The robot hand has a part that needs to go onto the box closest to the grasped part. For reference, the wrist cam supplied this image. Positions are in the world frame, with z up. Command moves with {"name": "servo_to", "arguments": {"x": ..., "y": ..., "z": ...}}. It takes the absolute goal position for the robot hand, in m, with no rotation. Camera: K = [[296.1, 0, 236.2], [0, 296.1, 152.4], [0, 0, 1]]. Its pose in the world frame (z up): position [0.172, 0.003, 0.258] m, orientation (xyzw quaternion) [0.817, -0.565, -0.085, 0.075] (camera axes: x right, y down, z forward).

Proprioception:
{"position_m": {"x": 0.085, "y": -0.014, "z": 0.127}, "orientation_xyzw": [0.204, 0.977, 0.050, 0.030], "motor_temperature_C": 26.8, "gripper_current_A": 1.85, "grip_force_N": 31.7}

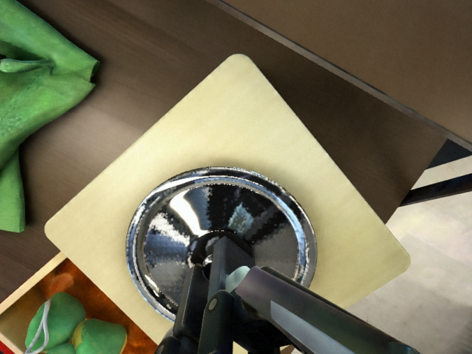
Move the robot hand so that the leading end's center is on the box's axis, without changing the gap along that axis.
{"name": "servo_to", "arguments": {"x": 0.085, "y": -0.014, "z": 0.127}}
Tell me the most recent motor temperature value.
26.8 C
